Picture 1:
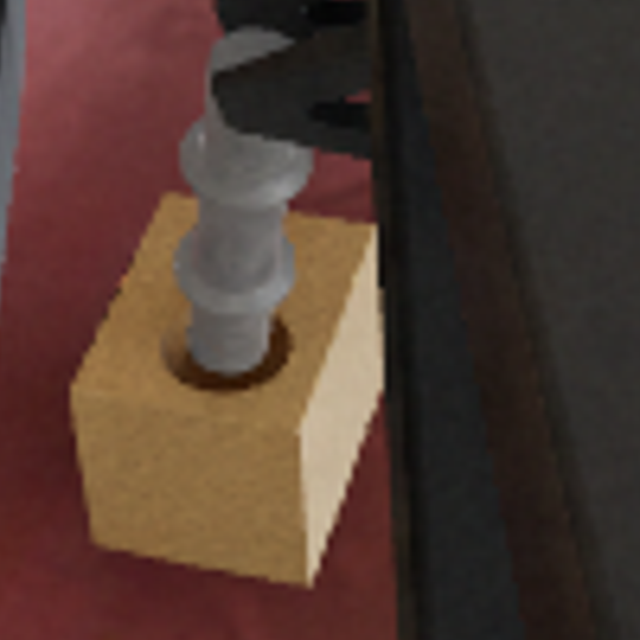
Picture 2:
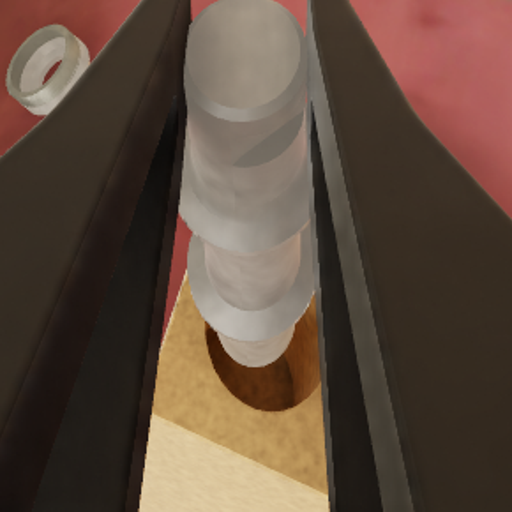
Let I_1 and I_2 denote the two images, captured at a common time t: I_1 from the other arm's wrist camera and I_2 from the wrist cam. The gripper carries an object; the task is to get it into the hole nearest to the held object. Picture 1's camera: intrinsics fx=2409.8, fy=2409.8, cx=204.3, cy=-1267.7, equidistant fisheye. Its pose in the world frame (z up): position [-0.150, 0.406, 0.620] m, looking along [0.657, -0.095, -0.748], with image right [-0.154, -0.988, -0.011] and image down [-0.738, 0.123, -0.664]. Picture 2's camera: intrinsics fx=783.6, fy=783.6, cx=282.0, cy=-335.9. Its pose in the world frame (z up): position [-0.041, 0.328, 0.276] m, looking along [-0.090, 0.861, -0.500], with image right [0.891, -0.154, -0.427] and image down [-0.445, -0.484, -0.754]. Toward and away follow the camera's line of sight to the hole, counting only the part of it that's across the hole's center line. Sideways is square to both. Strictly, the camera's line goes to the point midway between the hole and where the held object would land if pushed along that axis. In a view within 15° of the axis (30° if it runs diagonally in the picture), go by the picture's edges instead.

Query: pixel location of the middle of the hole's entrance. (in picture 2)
[269, 325]
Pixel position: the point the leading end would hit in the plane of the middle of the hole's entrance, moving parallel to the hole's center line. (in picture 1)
[228, 360]
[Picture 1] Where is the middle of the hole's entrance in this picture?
[225, 346]
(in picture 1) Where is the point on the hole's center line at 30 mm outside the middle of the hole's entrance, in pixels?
[217, 252]
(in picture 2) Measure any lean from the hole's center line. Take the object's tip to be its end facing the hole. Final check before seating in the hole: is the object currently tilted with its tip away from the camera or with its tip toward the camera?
It is tilted with its tip 11.4° away from the camera.
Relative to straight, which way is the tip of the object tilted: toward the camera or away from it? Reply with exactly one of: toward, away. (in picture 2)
away
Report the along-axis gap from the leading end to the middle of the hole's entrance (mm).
5.7 mm
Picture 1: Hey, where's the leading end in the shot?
[227, 342]
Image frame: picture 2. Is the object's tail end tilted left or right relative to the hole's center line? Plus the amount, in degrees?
left, 7.9°
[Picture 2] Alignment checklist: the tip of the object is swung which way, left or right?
right
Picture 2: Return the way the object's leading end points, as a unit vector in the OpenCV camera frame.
[-0.01, 0.81, 0.59]
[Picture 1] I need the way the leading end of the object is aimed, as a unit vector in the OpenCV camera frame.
[-0.04, 0.92, 0.39]
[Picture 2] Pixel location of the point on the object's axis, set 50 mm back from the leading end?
[251, 220]
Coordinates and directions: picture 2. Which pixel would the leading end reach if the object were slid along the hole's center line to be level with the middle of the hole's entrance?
[250, 328]
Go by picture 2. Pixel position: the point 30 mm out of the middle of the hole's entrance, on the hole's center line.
[302, 257]
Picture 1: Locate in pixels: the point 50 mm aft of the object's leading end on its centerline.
[239, 221]
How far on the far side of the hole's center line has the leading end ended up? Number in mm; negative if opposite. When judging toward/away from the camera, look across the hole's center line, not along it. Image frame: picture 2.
-2.6
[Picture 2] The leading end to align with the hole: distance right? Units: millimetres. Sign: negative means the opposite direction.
+3.1
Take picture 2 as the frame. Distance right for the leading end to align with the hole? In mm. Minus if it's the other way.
+3.1
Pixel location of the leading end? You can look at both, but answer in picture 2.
[255, 316]
